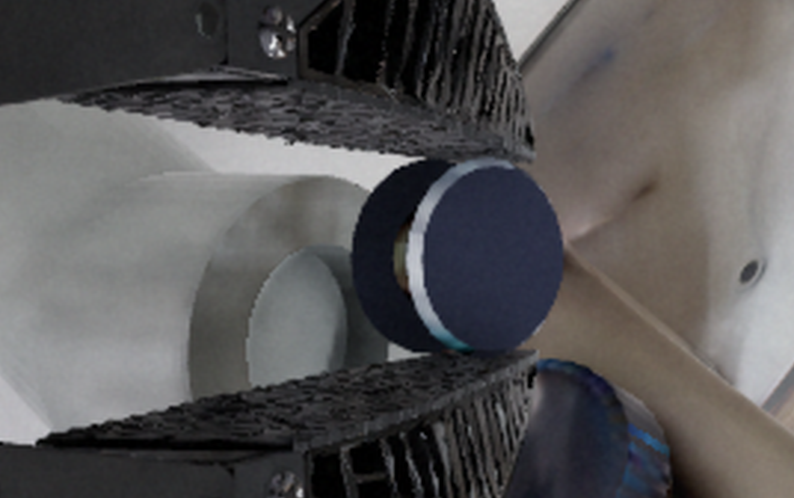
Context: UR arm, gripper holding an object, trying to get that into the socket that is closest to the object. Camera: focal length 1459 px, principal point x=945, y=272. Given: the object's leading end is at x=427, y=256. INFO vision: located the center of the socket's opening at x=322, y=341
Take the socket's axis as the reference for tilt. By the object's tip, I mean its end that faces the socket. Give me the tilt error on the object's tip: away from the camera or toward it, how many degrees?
Away from the camera, 11°
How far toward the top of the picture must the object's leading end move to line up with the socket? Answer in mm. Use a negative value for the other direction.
-12
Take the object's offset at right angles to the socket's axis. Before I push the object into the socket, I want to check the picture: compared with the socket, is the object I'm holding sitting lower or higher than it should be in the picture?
higher
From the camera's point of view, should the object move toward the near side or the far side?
Toward the far side.
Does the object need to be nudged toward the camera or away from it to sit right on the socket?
Away from it
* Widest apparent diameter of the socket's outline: 198 px
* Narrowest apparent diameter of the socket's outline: 142 px
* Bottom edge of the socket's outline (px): x=316, y=440
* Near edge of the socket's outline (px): x=245, y=340
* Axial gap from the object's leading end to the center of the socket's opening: 19 mm
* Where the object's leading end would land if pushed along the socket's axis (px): x=314, y=252
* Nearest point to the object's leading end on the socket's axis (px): x=434, y=348
